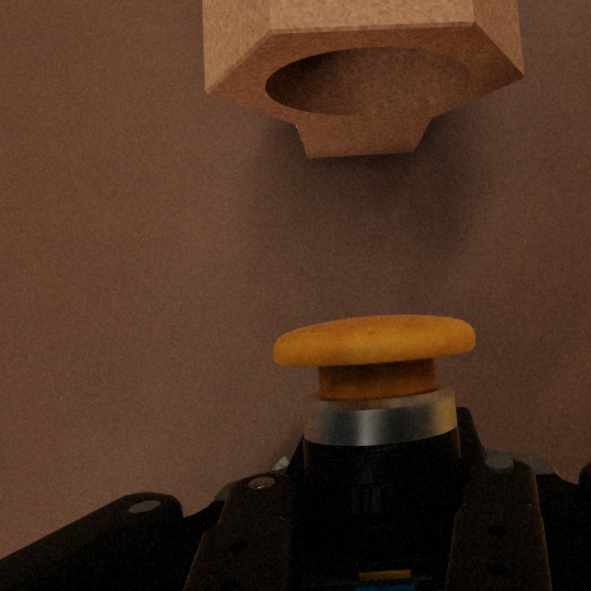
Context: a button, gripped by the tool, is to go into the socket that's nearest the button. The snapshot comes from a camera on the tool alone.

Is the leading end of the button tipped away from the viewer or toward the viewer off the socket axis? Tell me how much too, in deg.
away, 1°

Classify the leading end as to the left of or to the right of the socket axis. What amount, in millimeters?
left, 2.2 mm

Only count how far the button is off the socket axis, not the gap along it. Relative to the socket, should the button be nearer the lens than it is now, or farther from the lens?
Farther

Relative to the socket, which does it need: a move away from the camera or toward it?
away
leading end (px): [373, 315]
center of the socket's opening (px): [368, 86]
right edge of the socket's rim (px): [468, 80]
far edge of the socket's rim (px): [369, 114]
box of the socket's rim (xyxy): [265, 46, 469, 115]
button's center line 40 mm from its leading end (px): [387, 531]
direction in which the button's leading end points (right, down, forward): [-0.07, -0.98, 0.16]
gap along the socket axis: 48.9 mm
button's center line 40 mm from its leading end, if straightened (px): [387, 529]
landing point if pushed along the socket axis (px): [357, 79]
